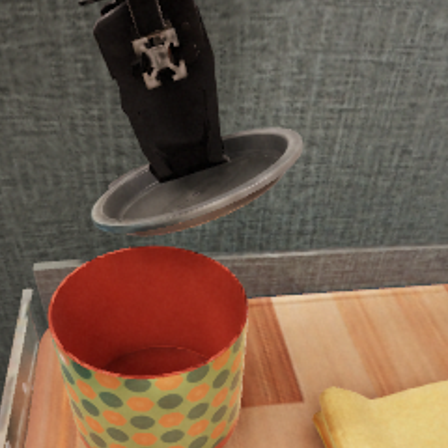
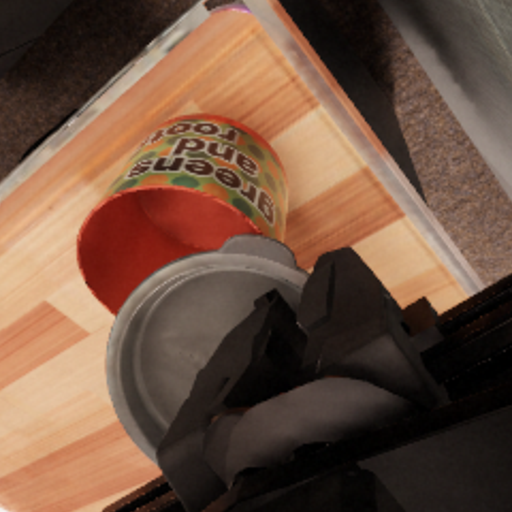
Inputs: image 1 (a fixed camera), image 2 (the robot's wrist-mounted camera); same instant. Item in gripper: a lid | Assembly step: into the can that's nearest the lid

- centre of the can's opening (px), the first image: [149, 303]
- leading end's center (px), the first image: [200, 193]
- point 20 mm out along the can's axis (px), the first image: [145, 252]
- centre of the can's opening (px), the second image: [177, 273]
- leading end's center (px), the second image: [238, 366]
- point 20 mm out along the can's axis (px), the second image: [159, 320]
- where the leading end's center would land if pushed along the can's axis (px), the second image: [251, 288]
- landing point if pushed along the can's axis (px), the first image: [200, 270]
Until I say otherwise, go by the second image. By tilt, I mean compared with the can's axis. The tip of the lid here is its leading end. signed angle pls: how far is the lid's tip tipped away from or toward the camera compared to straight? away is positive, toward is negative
+22°
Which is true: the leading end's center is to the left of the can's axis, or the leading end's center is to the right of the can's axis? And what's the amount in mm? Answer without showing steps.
right, 23.5 mm
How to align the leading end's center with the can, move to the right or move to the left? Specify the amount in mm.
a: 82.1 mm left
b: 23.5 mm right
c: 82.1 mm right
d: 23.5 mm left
d
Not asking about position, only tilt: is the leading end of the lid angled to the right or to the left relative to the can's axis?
right
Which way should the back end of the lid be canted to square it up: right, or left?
It should be canted right.
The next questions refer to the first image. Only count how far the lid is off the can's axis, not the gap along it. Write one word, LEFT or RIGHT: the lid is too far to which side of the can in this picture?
RIGHT
